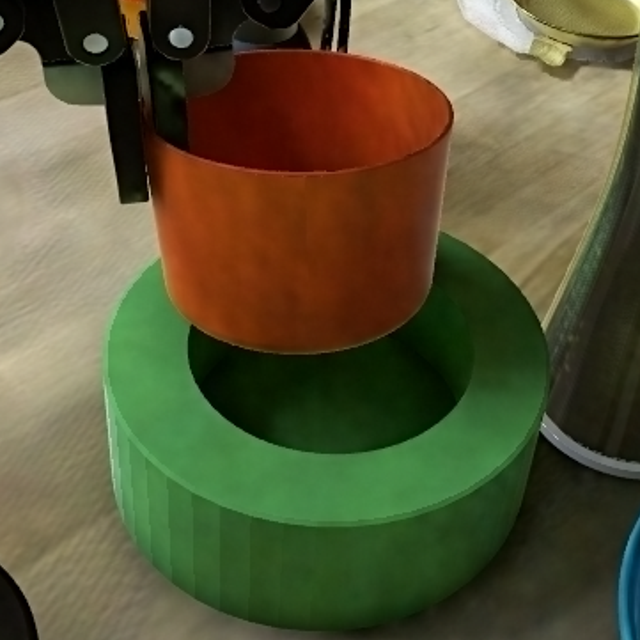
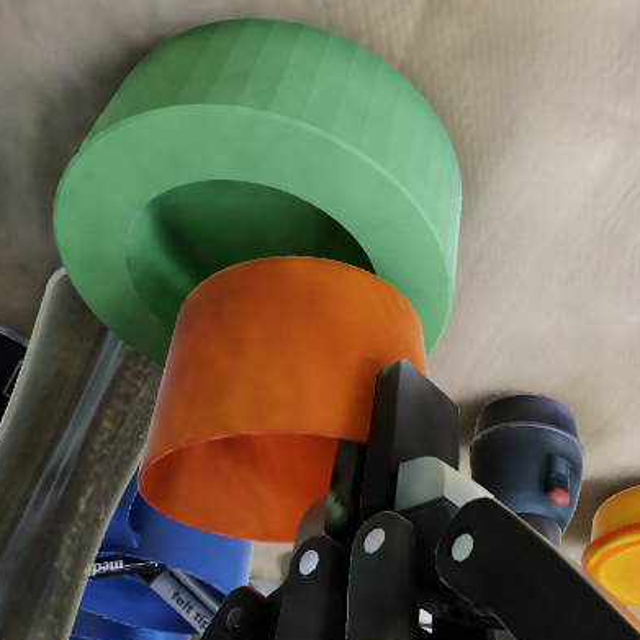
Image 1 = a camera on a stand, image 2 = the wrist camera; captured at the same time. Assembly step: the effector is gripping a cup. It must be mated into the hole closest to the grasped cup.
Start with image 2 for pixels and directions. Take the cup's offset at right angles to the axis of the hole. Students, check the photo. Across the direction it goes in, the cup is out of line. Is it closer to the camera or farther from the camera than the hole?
Farther
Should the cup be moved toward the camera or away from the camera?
toward the camera
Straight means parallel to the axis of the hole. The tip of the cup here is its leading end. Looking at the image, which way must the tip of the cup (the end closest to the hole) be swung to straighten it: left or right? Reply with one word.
right
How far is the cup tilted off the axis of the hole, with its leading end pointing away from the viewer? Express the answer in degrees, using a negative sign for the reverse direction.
-6
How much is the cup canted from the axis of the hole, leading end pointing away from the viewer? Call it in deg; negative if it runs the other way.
-6
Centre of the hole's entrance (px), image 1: (334, 343)
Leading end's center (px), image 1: (301, 288)
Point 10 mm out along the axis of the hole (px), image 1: (336, 314)
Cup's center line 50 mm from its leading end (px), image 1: (300, 107)
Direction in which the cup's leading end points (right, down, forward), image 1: [-0.08, 0.87, 0.49]
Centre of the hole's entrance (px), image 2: (252, 286)
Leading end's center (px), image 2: (301, 323)
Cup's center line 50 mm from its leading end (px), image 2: (291, 495)
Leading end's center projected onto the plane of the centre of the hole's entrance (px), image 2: (304, 309)
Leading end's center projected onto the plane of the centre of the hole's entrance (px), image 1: (300, 304)
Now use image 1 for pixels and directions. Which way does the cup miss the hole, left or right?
left
